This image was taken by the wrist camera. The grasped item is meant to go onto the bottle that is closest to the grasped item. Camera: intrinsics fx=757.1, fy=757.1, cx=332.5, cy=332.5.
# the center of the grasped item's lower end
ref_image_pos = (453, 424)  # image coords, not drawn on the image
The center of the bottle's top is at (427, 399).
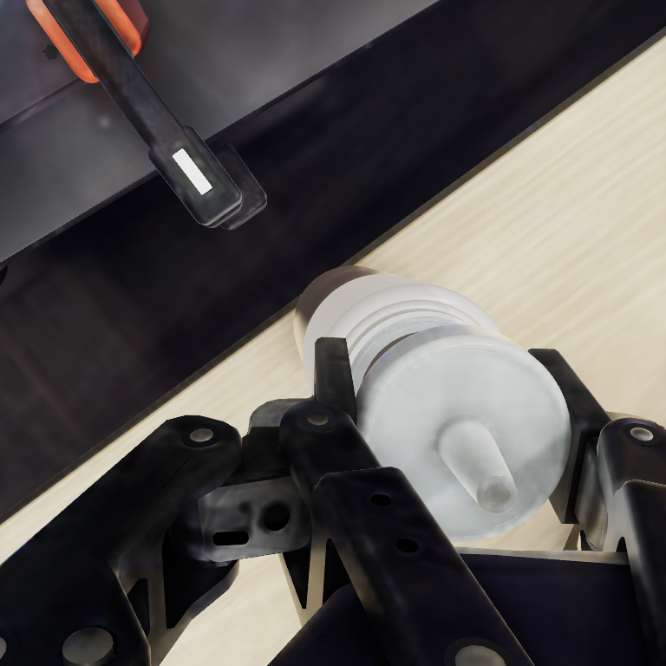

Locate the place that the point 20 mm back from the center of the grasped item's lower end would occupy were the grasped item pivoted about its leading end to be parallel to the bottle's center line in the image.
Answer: (482, 453)

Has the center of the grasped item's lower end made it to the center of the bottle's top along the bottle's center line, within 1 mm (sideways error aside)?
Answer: No

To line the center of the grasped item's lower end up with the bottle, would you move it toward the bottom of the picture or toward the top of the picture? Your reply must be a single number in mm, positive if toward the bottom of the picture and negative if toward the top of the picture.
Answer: -1

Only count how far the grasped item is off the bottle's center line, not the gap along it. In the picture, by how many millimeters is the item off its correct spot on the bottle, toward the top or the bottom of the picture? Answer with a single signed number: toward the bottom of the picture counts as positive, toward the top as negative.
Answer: +1 mm

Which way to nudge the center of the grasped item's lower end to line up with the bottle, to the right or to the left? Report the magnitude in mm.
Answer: 1 mm left

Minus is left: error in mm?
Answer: 1 mm

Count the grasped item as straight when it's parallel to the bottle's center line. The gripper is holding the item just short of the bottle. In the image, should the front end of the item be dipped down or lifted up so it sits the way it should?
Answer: down

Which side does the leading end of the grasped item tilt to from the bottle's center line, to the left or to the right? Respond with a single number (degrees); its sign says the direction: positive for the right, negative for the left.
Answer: 2

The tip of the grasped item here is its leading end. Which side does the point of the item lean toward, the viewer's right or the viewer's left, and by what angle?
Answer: The viewer's right, 2°

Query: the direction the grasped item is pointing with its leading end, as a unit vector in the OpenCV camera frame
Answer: [-0.05, -0.19, 0.98]

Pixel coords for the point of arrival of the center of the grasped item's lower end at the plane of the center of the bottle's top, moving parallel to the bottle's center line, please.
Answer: (433, 404)

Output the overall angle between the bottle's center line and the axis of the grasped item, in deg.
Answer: 5
